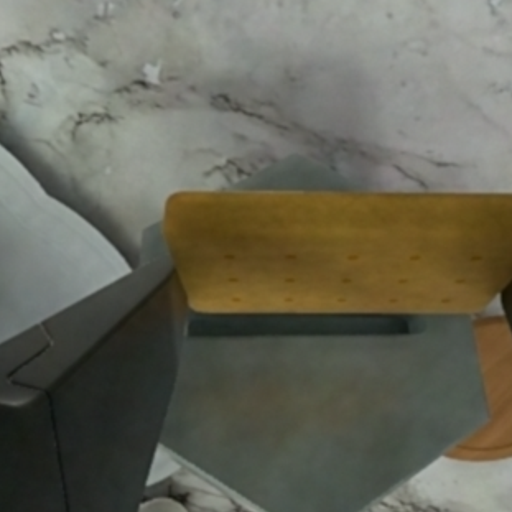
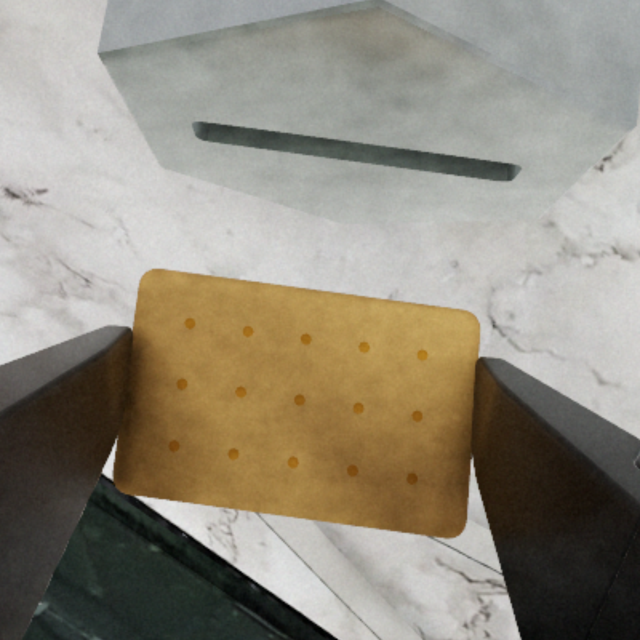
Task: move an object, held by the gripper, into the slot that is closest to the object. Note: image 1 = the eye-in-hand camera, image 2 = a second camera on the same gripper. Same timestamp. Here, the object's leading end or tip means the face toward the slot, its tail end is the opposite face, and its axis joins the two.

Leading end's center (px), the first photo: [335, 296]
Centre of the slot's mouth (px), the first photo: [303, 317]
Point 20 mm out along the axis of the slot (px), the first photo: [311, 289]
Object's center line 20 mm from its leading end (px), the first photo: [349, 256]
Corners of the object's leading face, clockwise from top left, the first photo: [194, 278], [474, 280], [481, 315], [192, 314]
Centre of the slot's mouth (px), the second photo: [354, 152]
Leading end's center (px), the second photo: [311, 291]
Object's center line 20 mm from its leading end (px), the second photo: [295, 408]
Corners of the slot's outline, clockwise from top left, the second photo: [189, 119], [525, 165], [511, 183], [197, 140]
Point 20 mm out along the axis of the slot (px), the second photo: [339, 258]
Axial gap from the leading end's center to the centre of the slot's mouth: 27 mm
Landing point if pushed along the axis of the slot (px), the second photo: [333, 140]
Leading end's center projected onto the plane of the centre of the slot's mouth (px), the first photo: [321, 334]
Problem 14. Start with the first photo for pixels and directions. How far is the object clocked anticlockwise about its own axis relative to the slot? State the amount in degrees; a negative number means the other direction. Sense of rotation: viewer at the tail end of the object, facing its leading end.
-1
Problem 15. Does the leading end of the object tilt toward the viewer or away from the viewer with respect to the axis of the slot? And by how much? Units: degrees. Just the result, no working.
1° toward
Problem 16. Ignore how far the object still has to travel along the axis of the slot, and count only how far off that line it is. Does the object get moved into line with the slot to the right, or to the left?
left
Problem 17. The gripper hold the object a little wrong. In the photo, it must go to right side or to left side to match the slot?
Left side
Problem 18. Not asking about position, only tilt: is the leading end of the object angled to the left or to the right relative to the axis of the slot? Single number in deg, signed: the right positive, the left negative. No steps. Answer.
1
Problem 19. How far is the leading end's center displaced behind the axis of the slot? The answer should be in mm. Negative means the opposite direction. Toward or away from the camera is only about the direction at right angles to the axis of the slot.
-3
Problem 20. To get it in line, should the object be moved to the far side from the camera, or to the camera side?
To the far side from the camera, 3 mm.
